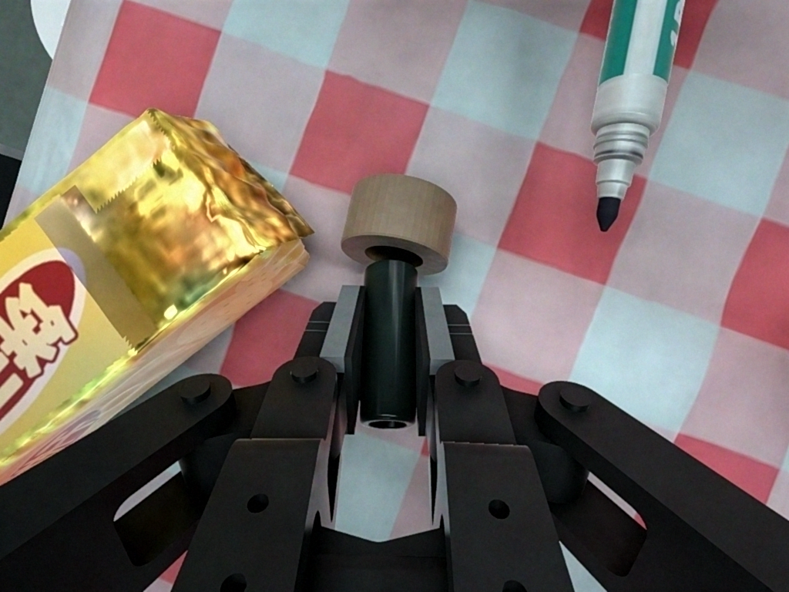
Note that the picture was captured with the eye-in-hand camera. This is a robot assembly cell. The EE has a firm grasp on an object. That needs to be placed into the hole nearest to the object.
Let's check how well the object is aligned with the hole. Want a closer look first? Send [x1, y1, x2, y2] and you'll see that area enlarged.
[270, 220, 510, 460]
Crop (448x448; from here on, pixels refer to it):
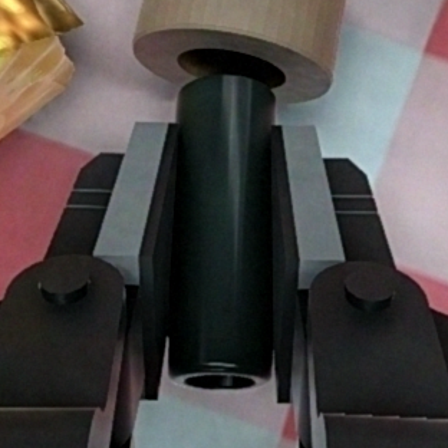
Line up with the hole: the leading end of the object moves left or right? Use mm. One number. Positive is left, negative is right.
0.1
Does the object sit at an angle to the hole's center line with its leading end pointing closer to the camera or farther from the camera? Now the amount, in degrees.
15° farther
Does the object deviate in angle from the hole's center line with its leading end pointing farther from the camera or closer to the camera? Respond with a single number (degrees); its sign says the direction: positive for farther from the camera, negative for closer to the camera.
15
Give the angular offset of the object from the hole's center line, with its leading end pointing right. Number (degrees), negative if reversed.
-8
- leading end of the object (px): (226, 100)
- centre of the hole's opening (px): (231, 70)
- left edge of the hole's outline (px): (176, 59)
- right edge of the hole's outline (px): (285, 81)
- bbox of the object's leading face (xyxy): [175, 72, 276, 125]
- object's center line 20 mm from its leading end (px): (223, 216)
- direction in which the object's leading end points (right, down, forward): [0.02, -0.88, 0.48]
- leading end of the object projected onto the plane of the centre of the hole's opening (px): (231, 71)
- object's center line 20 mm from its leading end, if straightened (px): (202, 223)
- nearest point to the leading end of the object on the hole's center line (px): (225, 100)
